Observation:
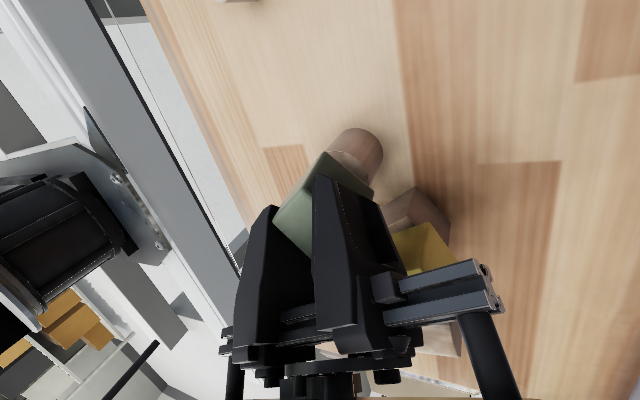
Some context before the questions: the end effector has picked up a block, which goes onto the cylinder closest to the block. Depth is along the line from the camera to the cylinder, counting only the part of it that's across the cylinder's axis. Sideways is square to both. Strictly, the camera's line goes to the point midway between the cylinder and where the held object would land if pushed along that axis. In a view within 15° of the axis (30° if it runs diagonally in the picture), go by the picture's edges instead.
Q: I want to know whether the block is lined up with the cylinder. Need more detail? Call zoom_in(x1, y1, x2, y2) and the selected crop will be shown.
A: zoom_in(280, 120, 410, 250)
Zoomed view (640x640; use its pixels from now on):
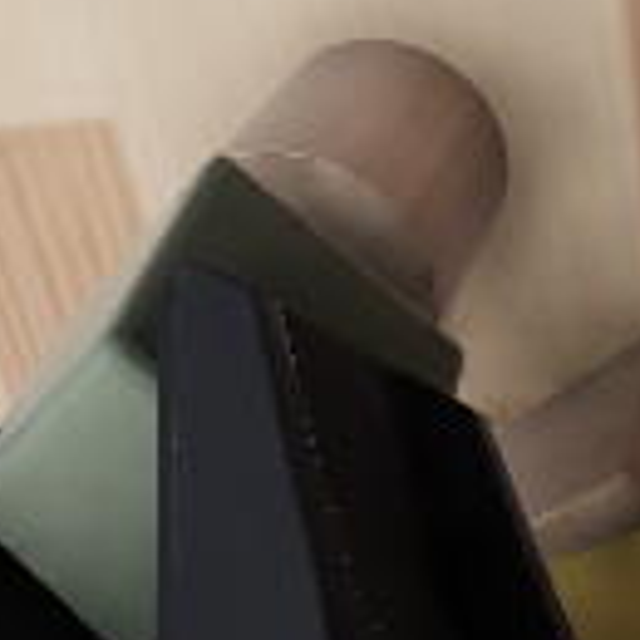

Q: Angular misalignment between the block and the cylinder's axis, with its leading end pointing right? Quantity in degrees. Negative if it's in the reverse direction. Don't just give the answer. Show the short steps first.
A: Leading end at (255,343)
10 mm back along its center line: (227,411)
If it were straight, that would be at (211,404)
The difference has a component of 16.6 px right
At about 12.03 px/mm, that's 16.6 / 12.03 = 1.4 mm
Its tail end leans asin(1.4 / 10) = 8° that way, so its leading end points left
So: -8

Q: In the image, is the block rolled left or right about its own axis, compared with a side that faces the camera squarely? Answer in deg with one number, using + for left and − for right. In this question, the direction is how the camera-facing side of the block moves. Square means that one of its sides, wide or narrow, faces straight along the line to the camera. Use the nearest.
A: -19

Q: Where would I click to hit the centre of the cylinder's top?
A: (289,294)

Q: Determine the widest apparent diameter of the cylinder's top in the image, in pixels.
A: 303 px

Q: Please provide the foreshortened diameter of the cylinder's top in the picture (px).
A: 246 px

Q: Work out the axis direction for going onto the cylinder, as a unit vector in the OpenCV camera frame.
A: [0.40, -0.54, 0.74]

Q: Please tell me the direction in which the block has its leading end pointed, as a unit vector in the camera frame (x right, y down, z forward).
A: [0.27, -0.60, 0.76]

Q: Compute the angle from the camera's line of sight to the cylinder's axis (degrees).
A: 36°

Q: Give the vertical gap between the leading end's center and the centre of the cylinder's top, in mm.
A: 9.2 mm

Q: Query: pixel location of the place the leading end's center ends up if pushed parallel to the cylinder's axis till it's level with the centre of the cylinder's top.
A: (291,292)
